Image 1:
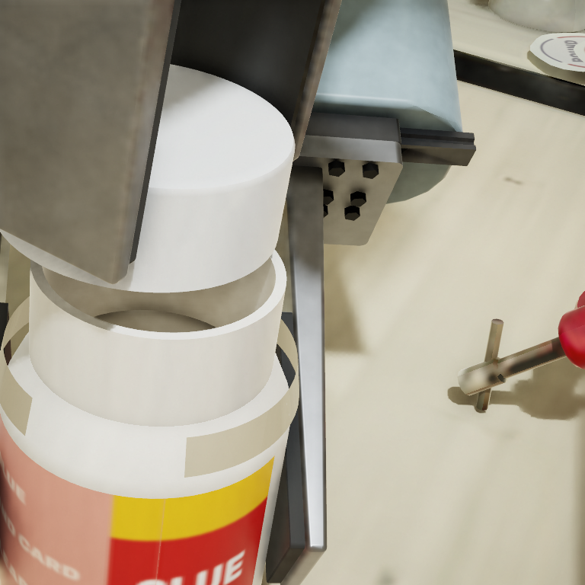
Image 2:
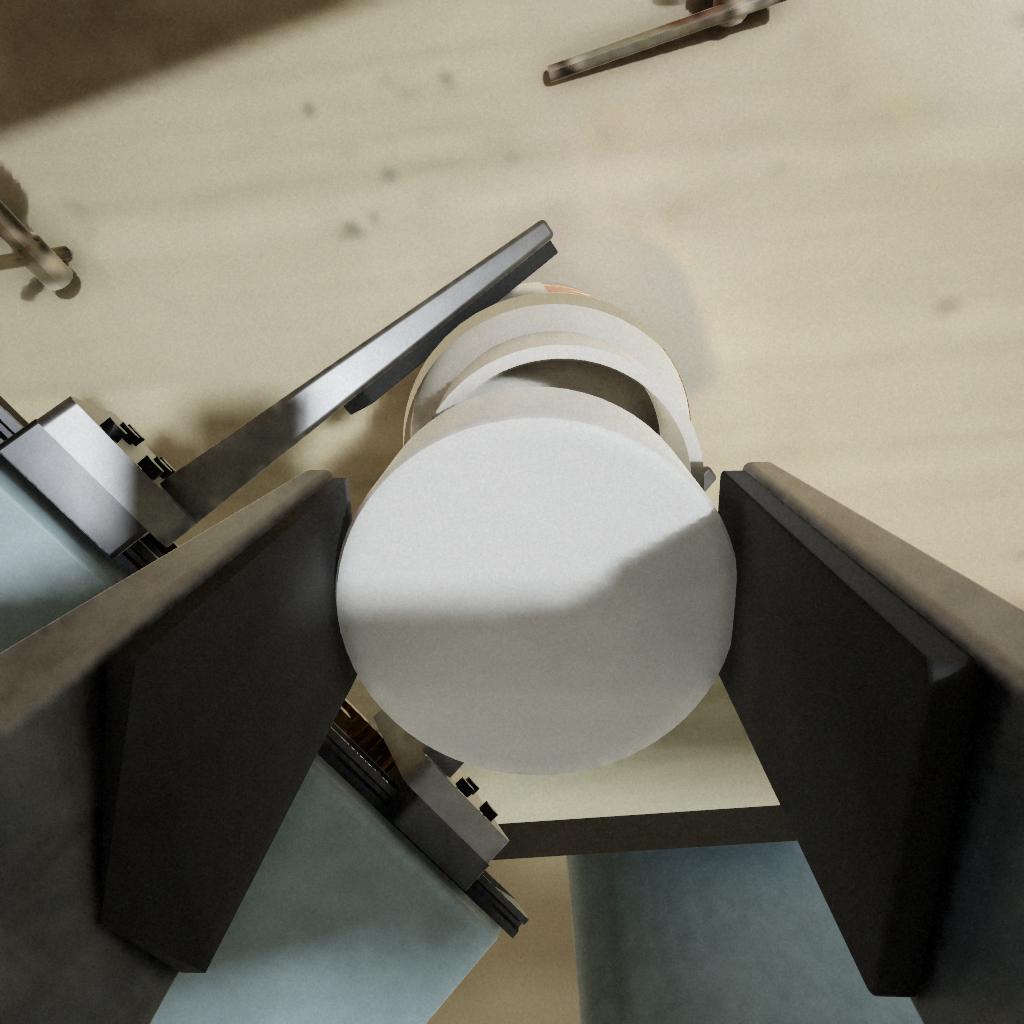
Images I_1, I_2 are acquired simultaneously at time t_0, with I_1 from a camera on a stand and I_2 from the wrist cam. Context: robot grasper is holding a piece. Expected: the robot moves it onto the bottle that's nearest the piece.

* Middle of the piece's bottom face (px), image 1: [138, 213]
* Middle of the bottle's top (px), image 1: [160, 263]
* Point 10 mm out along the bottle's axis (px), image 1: [165, 215]
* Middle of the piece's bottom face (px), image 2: [535, 554]
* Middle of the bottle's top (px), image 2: [558, 493]
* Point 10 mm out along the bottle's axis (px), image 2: [561, 516]
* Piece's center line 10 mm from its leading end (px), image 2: [535, 582]
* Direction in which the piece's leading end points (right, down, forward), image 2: [0.03, -0.34, 0.94]
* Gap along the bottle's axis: 5.8 mm
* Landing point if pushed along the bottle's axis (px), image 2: [534, 539]
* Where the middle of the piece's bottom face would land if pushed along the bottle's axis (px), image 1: [136, 240]
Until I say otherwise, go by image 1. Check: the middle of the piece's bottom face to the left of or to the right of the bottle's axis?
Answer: Left
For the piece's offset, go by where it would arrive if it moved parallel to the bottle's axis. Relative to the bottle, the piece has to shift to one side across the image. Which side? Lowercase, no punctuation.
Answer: right
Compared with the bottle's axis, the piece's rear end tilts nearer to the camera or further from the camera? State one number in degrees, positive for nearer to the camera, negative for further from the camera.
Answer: 0.3
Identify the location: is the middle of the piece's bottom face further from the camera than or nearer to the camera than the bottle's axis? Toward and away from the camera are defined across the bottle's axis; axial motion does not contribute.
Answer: Further
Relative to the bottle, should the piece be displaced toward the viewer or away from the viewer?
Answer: Toward the viewer
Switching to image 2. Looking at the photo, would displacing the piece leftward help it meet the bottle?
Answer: No
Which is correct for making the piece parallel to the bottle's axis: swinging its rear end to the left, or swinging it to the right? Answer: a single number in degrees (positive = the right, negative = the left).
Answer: 0.6
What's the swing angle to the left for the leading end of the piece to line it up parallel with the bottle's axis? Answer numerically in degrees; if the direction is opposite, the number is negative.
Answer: 0.6
